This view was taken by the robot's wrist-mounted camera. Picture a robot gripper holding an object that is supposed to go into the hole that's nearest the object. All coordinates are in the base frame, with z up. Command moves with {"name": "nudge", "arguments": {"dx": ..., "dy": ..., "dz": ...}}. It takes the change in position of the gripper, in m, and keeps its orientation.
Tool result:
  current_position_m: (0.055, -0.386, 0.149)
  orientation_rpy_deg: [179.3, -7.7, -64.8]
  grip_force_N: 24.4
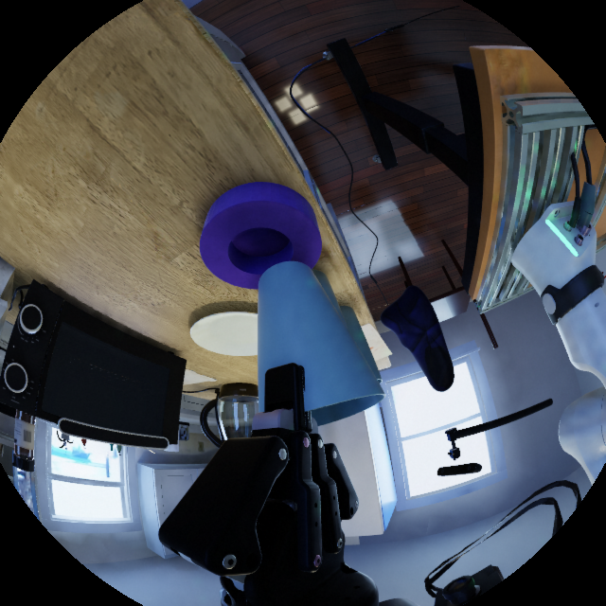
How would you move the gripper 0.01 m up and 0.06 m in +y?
{"name": "nudge", "arguments": {"dx": 0.000, "dy": 0.060, "dz": 0.010}}
